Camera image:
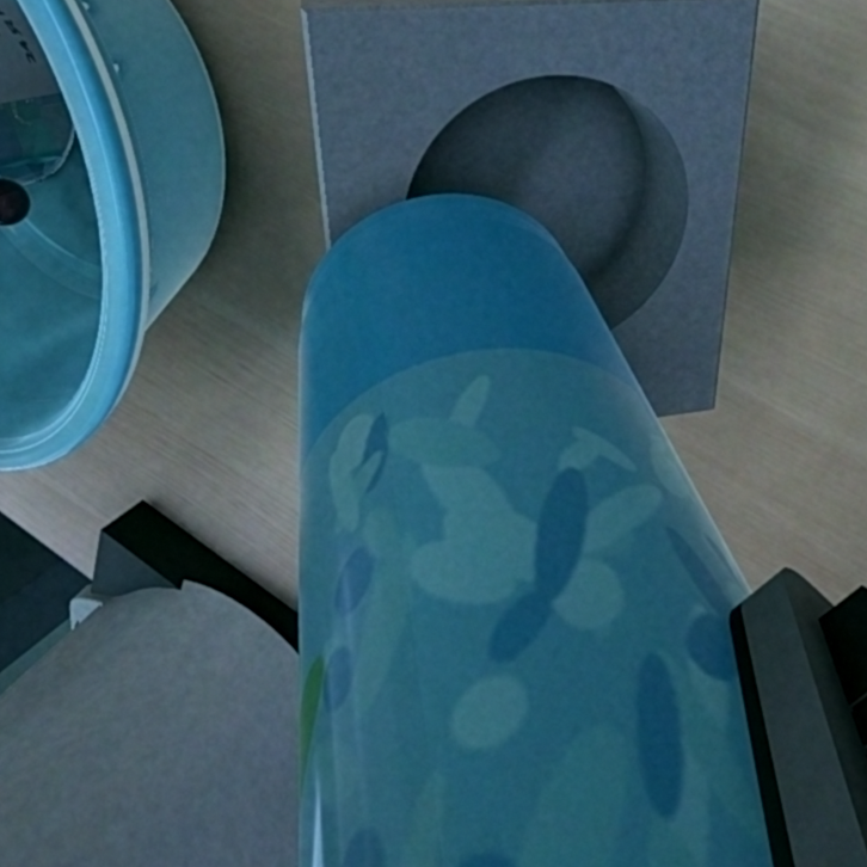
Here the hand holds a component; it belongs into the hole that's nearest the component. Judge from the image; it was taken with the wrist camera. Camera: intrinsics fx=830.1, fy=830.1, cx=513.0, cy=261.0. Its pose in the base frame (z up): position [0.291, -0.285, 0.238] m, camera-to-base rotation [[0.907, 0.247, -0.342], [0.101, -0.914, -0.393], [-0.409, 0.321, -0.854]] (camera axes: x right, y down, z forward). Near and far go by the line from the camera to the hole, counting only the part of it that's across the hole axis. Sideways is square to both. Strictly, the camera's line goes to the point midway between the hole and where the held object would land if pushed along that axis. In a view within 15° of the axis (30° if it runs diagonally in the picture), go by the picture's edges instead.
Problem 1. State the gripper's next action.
Swing the component's rear end 3° right and 6° to the near side, pivoting on its leading end. Move the component 26.1 mm right and 4.5 mm to the near side. Then push it straight in.
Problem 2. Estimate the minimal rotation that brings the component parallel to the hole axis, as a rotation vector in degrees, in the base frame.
[-6, 0, 4]
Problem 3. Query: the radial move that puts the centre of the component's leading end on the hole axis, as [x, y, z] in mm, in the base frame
[16.1, 16.9, -12.5]
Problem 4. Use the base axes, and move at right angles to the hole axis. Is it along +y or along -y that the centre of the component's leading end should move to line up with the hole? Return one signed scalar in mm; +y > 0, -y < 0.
16.9
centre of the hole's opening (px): (550, 223)
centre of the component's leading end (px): (442, 316)
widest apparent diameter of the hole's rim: 296 px
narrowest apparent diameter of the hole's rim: 264 px
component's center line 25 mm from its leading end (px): (465, 402)
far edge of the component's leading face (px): (495, 404)
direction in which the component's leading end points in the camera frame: [-0.22, -0.51, 0.84]
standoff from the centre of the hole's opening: 5.0 mm
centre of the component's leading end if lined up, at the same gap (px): (557, 232)
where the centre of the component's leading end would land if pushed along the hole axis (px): (438, 304)
